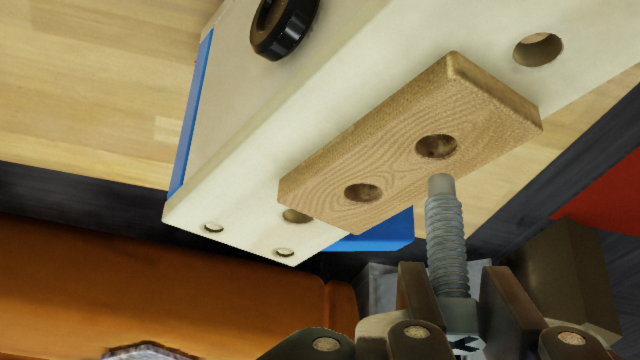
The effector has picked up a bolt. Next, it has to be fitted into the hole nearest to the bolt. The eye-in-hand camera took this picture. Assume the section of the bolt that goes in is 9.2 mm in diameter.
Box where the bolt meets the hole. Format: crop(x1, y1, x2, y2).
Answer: crop(320, 110, 520, 310)
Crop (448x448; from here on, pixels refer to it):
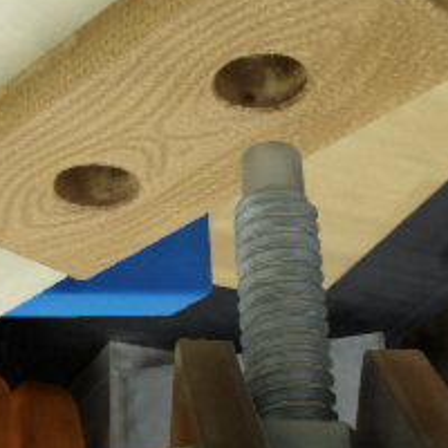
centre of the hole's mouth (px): (261, 83)
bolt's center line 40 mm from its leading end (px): (292, 428)
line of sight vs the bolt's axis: 57°
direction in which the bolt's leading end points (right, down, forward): [0.04, -0.83, 0.55]
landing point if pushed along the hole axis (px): (264, 91)
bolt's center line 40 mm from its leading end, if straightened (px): (294, 428)
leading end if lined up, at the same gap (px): (266, 149)
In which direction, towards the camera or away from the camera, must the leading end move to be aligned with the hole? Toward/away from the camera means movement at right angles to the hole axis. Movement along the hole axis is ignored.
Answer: towards
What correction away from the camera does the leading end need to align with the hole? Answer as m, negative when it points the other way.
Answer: -0.002
